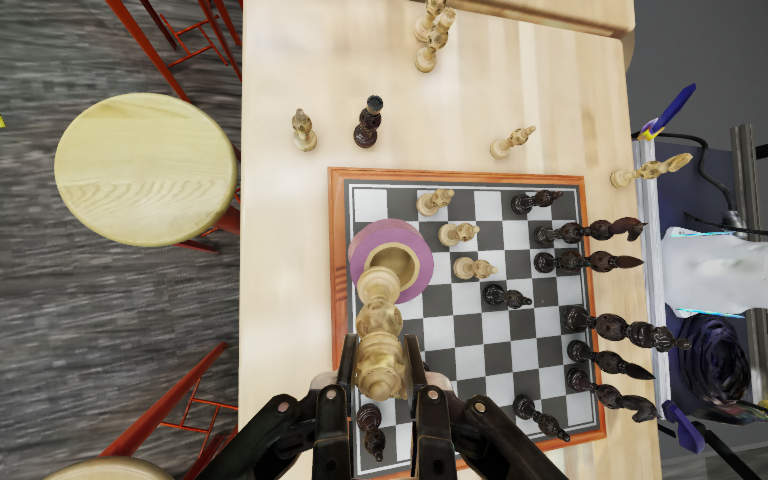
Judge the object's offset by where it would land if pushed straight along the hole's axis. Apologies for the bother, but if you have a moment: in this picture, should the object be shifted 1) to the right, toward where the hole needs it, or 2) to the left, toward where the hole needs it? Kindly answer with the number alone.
1

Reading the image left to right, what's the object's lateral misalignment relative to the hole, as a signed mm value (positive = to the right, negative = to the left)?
-13.7 mm

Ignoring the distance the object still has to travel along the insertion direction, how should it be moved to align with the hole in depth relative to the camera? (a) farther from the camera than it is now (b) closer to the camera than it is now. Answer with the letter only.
b

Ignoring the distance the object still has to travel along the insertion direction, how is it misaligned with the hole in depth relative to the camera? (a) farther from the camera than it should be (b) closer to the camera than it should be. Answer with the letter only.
a
